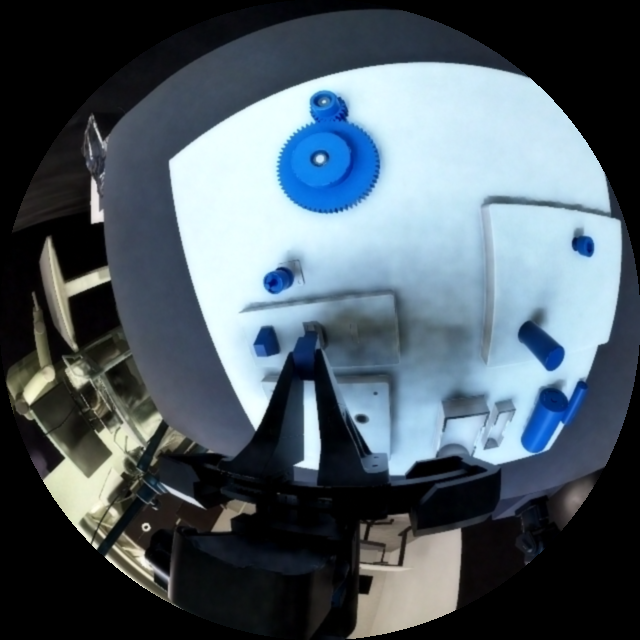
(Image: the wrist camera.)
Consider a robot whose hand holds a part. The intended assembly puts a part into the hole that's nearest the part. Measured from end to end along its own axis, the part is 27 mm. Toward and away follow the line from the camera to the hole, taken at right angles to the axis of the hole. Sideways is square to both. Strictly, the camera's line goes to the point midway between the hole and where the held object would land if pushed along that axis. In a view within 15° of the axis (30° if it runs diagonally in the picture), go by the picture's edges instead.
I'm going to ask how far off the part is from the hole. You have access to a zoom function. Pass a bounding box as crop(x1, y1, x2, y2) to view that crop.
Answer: crop(270, 290, 370, 390)
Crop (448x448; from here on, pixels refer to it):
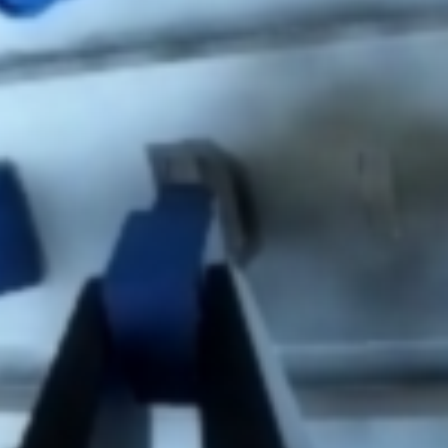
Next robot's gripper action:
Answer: Swing the part's back end 10° to the left, pivoting on its leading end. Then slide it straight in.
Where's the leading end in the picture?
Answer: [194, 229]
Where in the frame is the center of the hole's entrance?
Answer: [207, 210]
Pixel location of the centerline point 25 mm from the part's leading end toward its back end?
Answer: [163, 338]
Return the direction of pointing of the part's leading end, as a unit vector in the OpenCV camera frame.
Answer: [0.14, -0.48, 0.86]
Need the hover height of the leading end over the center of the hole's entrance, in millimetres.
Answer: 6.7 mm
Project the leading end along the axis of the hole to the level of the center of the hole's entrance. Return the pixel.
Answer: [208, 208]
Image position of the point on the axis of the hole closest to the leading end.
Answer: [193, 230]
